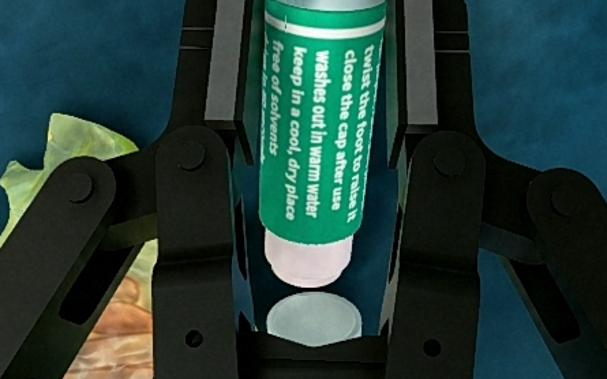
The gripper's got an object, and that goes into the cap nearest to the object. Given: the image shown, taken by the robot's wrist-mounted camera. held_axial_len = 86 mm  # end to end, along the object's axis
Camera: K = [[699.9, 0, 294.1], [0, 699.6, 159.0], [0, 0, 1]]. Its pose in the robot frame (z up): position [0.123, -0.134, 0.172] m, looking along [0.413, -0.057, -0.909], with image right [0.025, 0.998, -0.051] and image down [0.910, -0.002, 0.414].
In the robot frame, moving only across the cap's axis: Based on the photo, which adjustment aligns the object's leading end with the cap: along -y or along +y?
+y
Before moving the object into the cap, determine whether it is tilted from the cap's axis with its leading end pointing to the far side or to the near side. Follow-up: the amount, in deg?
Far side, 5.9 deg
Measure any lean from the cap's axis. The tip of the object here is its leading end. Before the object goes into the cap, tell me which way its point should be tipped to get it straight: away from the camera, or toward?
Toward
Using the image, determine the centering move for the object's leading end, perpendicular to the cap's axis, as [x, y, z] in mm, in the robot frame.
[0.0, 1.6, -2.3]
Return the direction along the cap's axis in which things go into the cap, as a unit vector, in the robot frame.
[1.00, 0.00, 0.00]
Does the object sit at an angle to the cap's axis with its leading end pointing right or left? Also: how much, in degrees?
Left, 4.2 deg
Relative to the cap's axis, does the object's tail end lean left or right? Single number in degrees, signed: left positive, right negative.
-4.2
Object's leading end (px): (306,264)
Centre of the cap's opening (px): (314,318)
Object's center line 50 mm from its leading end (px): (319,91)
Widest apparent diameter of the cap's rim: 82 px
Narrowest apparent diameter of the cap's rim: 50 px
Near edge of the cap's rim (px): (314,345)
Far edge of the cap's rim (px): (313,294)
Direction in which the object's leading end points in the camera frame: [-0.05, 0.86, 0.50]
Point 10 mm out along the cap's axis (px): (313,288)
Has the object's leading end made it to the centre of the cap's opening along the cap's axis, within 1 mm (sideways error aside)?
No
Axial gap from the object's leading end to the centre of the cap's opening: 19 mm
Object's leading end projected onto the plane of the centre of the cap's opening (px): (308,323)
